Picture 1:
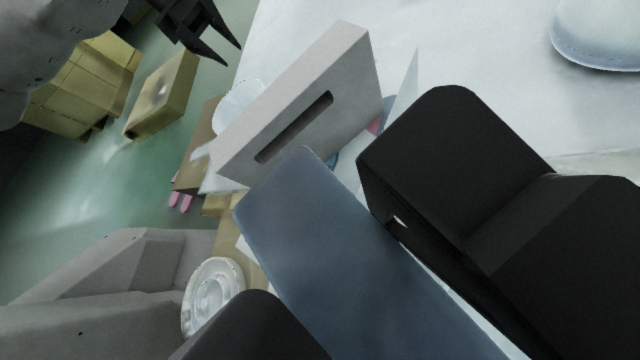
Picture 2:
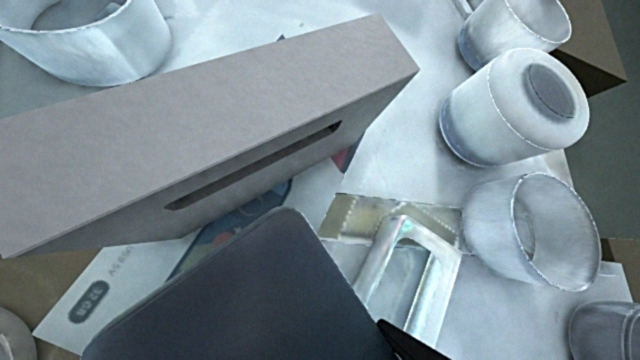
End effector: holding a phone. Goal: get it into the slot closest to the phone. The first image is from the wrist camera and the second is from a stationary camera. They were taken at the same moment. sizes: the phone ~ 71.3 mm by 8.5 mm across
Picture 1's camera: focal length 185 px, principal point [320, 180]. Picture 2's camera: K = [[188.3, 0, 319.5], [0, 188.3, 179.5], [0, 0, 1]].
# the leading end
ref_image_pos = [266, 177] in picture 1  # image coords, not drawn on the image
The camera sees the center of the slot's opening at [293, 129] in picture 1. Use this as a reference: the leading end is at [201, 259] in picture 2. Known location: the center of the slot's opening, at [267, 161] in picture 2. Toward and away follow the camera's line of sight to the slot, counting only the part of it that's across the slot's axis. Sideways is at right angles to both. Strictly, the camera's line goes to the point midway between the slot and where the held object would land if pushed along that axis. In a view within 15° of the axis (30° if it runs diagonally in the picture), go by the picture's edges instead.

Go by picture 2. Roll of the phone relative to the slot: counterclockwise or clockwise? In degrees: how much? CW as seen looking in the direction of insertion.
clockwise, 1°

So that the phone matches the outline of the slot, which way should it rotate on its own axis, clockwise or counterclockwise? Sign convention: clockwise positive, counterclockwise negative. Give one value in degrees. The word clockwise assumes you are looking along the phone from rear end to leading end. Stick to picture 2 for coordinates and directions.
-1

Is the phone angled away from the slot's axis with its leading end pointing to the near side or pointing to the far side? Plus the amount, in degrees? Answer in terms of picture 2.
near side, 12°

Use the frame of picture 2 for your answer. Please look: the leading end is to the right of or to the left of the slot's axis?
left

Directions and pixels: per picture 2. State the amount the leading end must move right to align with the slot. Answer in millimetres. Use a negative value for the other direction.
35.2

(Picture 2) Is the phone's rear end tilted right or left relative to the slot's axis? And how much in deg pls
right, 6°

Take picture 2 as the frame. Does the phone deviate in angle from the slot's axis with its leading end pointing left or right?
left
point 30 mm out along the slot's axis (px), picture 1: [312, 154]
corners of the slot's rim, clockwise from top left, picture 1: [252, 158], [328, 88], [335, 100], [263, 165]
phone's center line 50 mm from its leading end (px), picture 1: [309, 234]
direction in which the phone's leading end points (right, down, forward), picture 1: [-0.62, -0.69, 0.36]
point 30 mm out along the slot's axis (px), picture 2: [305, 225]
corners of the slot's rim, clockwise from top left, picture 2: [159, 208], [343, 118], [335, 131], [178, 211]
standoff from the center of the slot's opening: 20.5 mm
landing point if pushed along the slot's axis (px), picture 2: [172, 205]
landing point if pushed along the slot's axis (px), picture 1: [257, 158]
